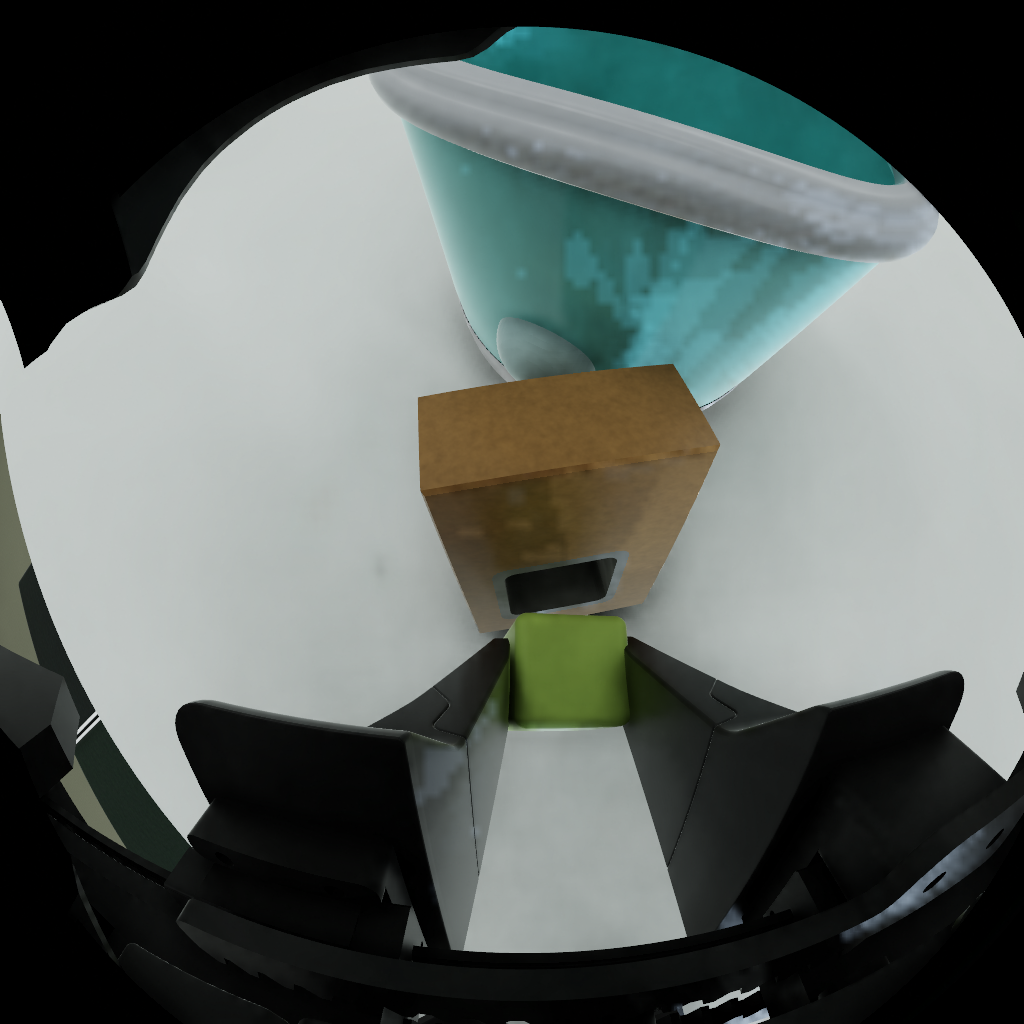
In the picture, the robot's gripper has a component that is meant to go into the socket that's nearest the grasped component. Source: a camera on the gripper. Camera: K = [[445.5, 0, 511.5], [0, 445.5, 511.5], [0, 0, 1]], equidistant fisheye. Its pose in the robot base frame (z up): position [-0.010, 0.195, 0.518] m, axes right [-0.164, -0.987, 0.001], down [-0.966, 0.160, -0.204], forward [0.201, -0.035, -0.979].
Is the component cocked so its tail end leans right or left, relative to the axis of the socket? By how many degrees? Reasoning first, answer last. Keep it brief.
Leading end at (559, 626)
20 mm back along its center line: (561, 704)
If it were straight, that would be at (575, 702)
The difference has a component of 14.6 px left
At about 4.18 px/mm, that's 14.6 / 4.18 = 3.5 mm
Its tail end leans asin(3.5 / 20) = 10° that way, so its leading end points right
So: left, 10°

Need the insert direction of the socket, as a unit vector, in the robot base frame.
[0.93, 0.00, -0.37]

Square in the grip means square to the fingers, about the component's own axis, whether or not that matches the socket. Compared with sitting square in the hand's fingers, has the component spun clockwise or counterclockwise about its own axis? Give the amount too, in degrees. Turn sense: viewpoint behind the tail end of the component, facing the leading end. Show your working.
Across its leading end, its midline runs from (509, 624) to (607, 627)
Square in the fingers, that would run from (508, 626) to (610, 625)
So it's rolled about 11° clockwise
So: clockwise, 11°

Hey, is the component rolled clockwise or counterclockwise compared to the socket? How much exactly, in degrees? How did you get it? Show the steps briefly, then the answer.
Across its leading end, its midline runs from (509, 624) to (607, 627)
Matched to the socket, that would run from (508, 627) to (610, 624)
So it's rolled about 13° clockwise
So: clockwise, 13°

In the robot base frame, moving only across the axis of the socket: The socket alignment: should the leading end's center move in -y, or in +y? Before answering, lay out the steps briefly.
Move right ≈ 2.1 mm, along [0.04, -0.99, 0.10]
Move away from the camera ≈ 0.1 mm, along [-0.36, -0.11, -0.92]
y: 2.1 × -0.99 + 0.1 × -0.11 = -2.1 mm
So: -y

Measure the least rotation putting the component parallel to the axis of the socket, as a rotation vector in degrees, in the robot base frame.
[4, 3, 9]

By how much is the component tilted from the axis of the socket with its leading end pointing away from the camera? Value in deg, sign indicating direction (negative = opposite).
-2

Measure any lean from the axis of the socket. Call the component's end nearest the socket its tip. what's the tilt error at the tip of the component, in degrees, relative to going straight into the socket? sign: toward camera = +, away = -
+2°

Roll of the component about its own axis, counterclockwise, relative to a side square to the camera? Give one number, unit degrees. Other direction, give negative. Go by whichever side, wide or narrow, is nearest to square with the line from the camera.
-16

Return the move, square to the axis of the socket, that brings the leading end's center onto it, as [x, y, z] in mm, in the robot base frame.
[0.1, -2.1, 0.2]
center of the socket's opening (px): (560, 589)
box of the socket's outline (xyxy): [503, 555, 618, 616]
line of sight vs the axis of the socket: 68°
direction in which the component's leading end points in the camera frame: [0.01, -0.87, 0.49]
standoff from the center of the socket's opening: 10.0 mm
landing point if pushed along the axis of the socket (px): (552, 590)
